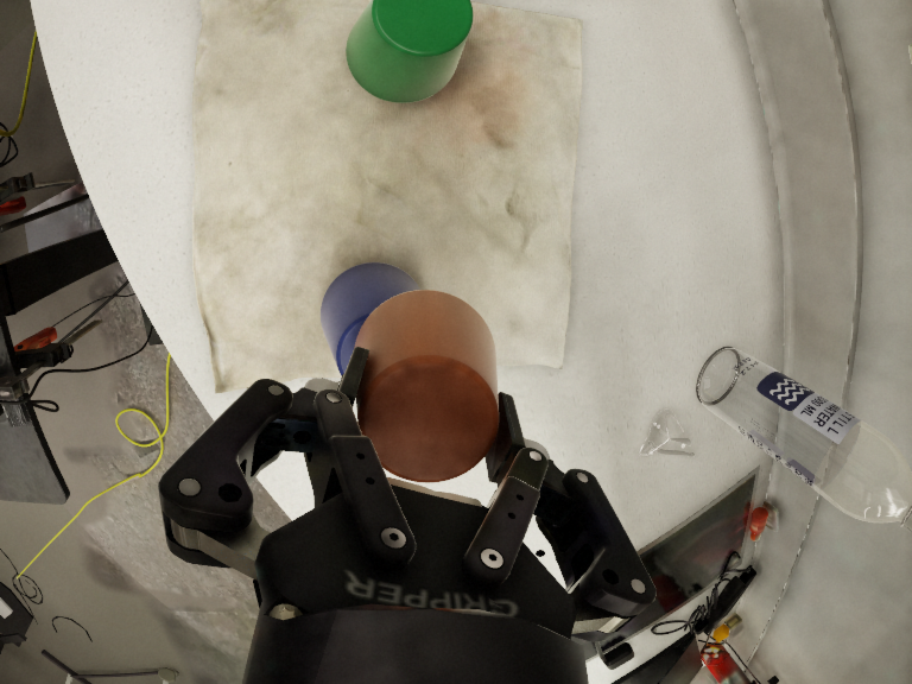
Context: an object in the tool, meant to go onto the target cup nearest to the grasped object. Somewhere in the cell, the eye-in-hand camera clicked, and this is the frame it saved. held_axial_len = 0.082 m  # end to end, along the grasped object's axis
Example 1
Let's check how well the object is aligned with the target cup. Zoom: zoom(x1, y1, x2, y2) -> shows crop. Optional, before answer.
zoom(290, 240, 540, 490)
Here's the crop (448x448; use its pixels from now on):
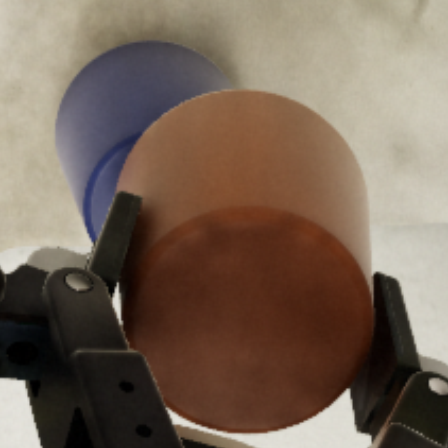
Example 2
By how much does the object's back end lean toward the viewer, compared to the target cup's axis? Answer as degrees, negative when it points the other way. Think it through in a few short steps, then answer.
If it were straight, the object would be seen about 26° from end-on
It's seen about 17° from end-on
Its back end leans 26 - 17 = 9° toward the viewer, so its leading end points away from the viewer
=> 9
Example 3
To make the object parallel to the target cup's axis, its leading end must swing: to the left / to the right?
Left
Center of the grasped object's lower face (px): [241, 214]
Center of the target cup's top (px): [168, 210]
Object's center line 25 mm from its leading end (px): [243, 241]
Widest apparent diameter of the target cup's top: 166 px
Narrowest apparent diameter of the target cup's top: 151 px
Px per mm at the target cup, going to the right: 3.2
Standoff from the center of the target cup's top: 8.9 mm
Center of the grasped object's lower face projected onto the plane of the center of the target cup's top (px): [236, 203]
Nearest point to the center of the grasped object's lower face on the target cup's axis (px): [171, 221]
